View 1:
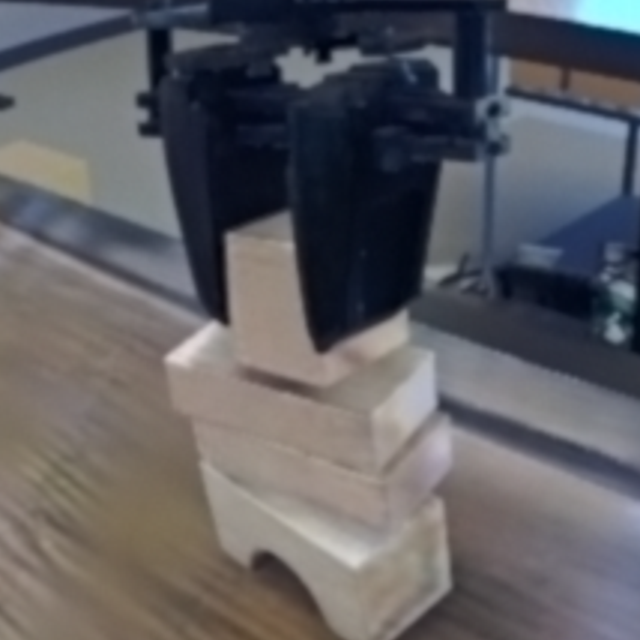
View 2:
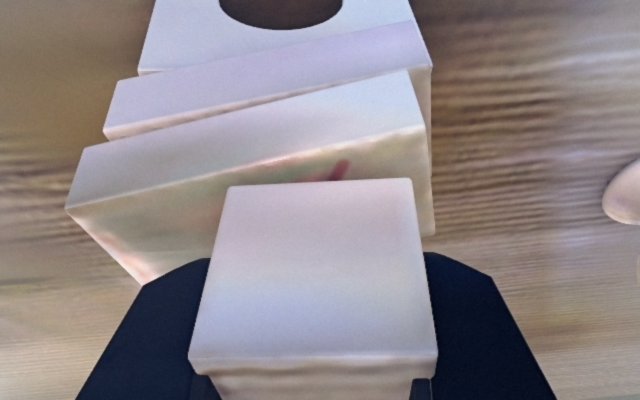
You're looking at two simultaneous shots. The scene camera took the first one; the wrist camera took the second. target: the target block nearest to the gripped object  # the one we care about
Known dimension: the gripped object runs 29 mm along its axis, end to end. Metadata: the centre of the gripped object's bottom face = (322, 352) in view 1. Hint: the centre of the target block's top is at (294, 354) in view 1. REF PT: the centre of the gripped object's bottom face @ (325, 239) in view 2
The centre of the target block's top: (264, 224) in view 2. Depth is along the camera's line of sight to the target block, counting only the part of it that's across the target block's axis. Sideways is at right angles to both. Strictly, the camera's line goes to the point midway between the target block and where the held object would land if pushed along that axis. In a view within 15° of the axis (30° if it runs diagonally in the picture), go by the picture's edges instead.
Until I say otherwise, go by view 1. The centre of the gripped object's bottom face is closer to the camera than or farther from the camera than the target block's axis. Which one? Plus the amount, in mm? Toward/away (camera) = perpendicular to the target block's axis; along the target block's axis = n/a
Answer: 8.3 mm closer
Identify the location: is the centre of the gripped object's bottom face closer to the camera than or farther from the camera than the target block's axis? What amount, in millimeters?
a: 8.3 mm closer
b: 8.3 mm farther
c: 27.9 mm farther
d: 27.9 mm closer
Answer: a
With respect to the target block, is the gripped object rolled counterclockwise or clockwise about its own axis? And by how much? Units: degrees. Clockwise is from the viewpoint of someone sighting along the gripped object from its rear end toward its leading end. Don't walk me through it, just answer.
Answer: 8° clockwise
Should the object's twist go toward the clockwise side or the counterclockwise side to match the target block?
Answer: counterclockwise
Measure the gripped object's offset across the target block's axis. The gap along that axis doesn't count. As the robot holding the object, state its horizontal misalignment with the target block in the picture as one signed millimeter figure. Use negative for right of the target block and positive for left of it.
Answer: -6.4 mm
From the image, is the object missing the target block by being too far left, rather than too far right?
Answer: No
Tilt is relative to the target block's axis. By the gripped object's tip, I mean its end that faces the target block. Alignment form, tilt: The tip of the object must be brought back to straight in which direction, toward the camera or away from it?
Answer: The tip must be brought back 8° away from the camera.
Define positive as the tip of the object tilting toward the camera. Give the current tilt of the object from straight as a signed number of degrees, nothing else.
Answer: 8
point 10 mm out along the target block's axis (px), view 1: (290, 314)
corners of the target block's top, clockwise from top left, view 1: (162, 358), (236, 303), (434, 351), (369, 417)
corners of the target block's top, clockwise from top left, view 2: (59, 209), (427, 125), (437, 236), (148, 294)
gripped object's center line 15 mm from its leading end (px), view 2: (322, 315)
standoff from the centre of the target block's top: 4.1 mm
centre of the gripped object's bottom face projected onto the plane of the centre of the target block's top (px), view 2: (323, 221)
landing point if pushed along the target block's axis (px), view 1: (323, 368)
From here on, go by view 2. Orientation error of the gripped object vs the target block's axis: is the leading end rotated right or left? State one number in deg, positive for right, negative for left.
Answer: 6
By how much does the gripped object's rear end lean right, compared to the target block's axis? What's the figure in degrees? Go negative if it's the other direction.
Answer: -6
